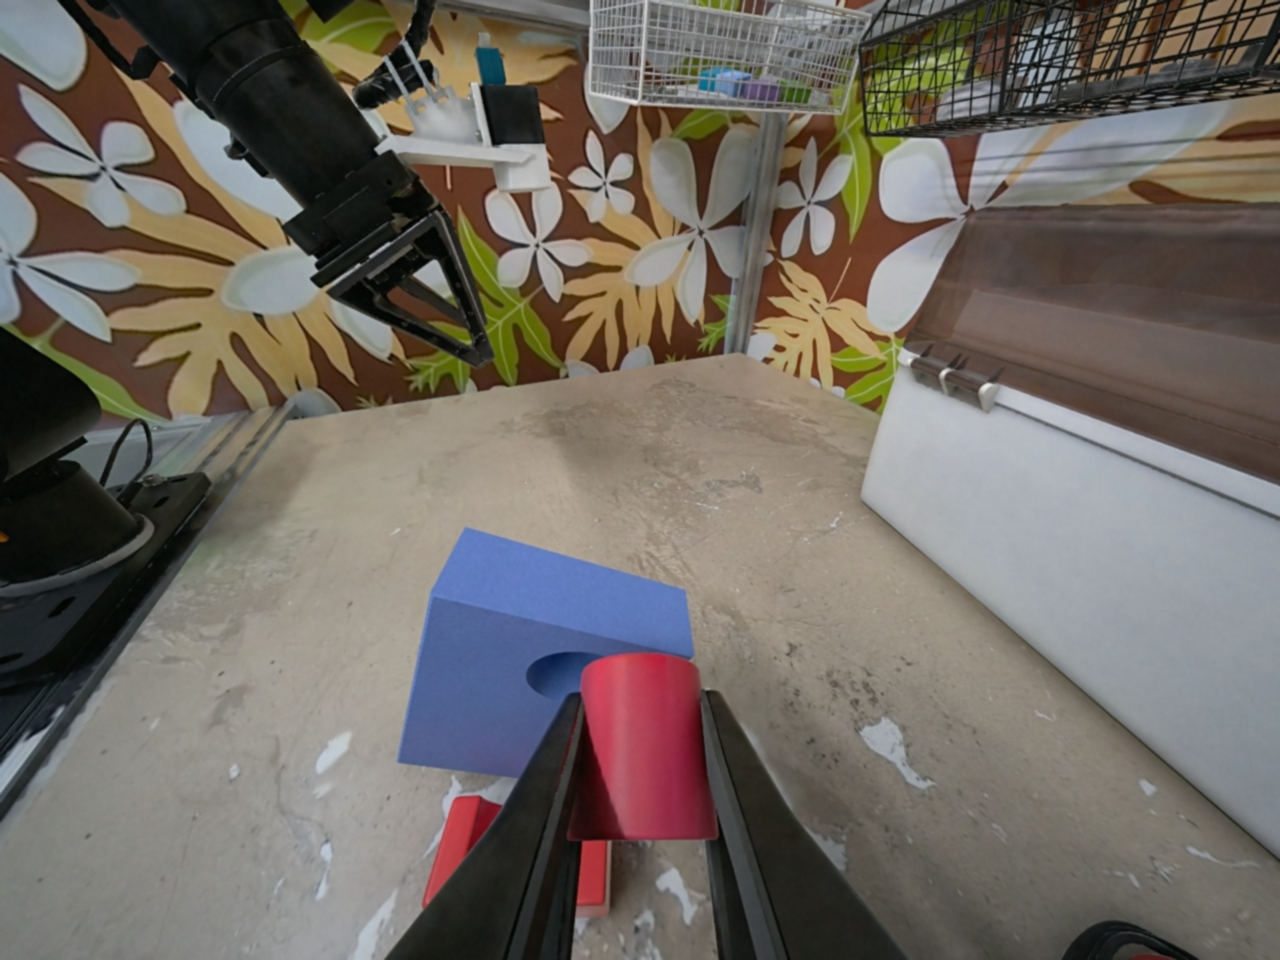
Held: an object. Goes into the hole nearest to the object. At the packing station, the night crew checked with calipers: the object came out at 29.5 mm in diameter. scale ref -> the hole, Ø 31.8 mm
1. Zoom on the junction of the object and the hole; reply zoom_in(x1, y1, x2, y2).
zoom_in(330, 390, 890, 950)
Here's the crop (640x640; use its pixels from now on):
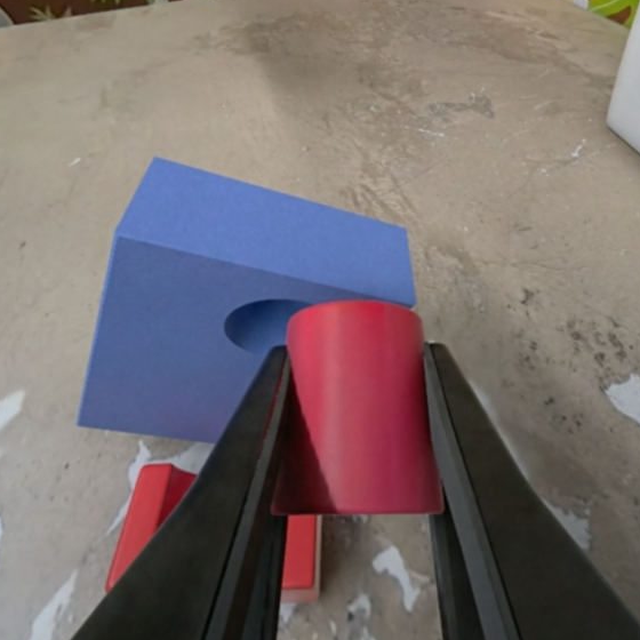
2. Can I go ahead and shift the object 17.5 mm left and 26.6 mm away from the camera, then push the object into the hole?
Not yet. Swing the object's rear end 11 deg towards the camera, pivoting on its leading end. Then make that move, and slide it straight in.
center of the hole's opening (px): (282, 330)
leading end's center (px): (355, 323)
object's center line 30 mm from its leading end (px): (357, 511)
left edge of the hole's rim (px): (223, 329)
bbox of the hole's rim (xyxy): [223, 299, 340, 358]
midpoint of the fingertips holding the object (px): (356, 368)
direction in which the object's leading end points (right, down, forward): [-0.01, -0.72, 0.69]
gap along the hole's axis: 11.3 mm
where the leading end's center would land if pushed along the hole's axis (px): (354, 276)
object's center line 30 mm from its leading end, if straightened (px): (359, 506)
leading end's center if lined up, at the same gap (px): (277, 376)
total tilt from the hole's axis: 11 deg
